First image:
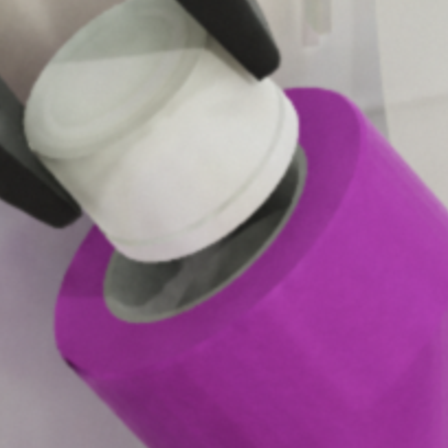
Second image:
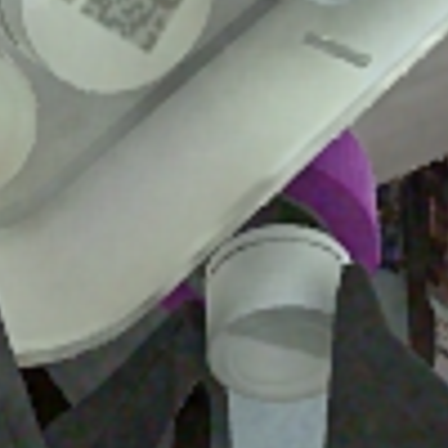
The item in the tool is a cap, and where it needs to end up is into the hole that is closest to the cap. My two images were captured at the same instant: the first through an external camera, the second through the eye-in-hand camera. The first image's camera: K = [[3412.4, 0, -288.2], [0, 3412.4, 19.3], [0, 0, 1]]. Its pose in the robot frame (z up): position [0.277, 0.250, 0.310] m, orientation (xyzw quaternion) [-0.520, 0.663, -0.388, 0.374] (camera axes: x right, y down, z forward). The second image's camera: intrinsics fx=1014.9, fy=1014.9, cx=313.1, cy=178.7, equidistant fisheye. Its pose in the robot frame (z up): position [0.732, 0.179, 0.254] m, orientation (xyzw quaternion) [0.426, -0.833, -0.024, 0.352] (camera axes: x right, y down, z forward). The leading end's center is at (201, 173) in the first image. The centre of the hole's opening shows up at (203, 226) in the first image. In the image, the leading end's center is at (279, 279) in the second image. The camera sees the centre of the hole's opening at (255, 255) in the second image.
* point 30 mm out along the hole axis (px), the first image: (43, 52)
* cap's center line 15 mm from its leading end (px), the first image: (127, 88)
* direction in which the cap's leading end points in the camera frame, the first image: [0.62, 0.66, 0.43]
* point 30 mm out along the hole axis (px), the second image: (247, 375)
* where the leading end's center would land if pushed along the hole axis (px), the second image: (280, 256)
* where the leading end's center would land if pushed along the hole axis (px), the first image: (235, 210)

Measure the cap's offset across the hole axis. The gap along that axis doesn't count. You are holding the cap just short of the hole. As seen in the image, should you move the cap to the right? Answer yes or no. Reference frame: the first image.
No

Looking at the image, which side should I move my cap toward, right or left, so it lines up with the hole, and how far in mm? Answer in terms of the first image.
Left, 4.0 mm

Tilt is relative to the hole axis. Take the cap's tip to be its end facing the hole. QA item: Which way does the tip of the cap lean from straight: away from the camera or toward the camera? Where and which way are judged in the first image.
The tip leans 6.5° away from the camera.

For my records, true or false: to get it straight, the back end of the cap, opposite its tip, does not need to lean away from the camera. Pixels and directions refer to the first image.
False

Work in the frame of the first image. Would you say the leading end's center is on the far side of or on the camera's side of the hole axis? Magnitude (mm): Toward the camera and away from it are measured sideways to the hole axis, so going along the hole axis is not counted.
camera's side, 2.2 mm

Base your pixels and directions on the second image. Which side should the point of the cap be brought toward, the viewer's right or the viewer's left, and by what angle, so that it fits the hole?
The viewer's right, 4.1°

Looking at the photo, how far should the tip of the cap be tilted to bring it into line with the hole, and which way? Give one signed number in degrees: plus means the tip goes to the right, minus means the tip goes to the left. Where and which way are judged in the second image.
4.1°

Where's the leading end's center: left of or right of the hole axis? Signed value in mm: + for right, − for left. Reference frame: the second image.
4.6

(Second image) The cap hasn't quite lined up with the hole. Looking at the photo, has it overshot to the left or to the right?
It has overshot to the right.
